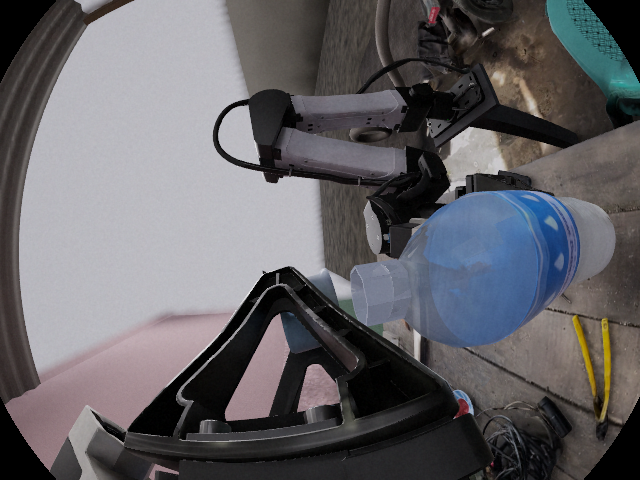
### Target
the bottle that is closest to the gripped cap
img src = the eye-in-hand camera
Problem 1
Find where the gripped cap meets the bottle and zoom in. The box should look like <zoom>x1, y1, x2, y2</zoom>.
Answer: <zoom>260, 260, 390, 390</zoom>
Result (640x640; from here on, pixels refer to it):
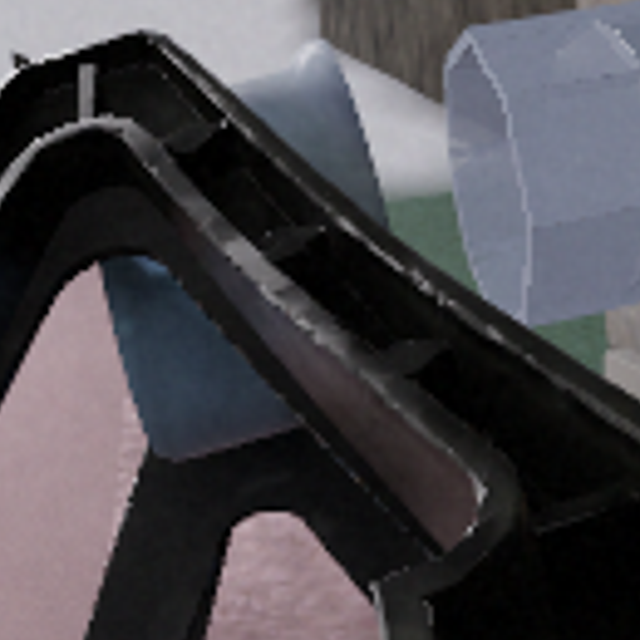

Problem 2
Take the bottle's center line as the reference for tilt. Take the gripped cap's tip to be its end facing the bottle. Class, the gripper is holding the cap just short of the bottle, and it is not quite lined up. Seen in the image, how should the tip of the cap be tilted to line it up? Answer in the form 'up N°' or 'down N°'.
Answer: down 5.4°

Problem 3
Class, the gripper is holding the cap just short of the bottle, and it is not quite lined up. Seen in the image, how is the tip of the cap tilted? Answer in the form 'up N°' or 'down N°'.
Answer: up 5.4°

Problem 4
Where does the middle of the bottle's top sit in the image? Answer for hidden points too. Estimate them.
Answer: (481,183)

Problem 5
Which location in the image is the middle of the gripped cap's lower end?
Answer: (362,226)

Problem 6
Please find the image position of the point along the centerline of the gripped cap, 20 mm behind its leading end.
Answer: (133,277)

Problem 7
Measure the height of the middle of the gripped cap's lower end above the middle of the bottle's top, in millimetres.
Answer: 11 mm

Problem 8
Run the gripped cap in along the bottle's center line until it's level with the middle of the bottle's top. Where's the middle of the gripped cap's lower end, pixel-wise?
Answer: (491,206)

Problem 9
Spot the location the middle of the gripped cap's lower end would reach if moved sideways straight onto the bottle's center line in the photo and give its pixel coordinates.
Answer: (355,202)
